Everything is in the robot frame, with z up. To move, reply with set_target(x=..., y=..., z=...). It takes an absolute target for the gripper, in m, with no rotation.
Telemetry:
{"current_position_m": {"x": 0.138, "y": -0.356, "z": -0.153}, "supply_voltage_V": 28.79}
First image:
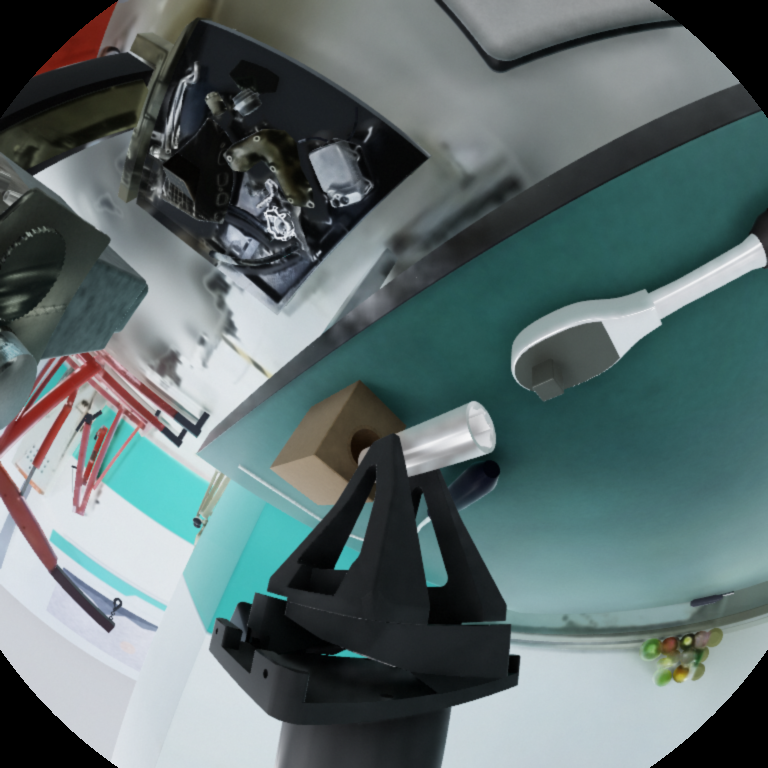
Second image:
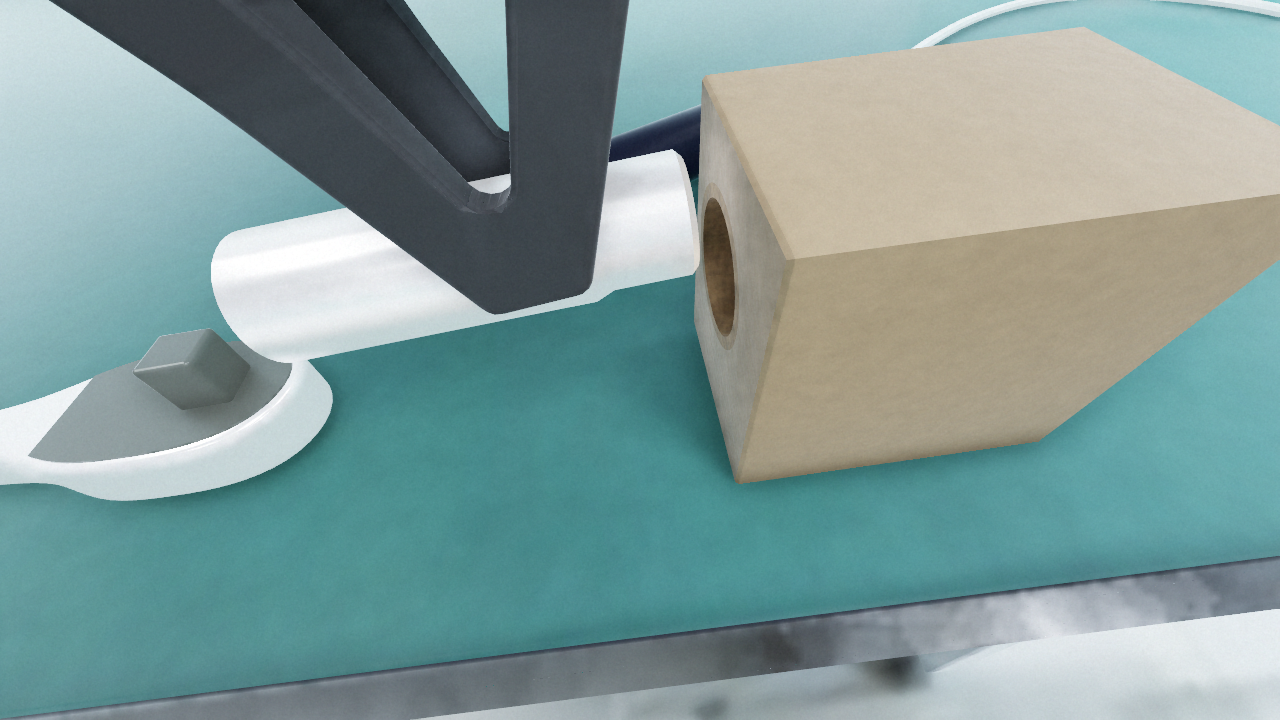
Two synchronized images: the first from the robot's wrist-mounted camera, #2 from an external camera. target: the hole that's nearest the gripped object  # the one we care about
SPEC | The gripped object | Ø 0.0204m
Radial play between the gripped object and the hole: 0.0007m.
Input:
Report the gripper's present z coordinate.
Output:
-0.153
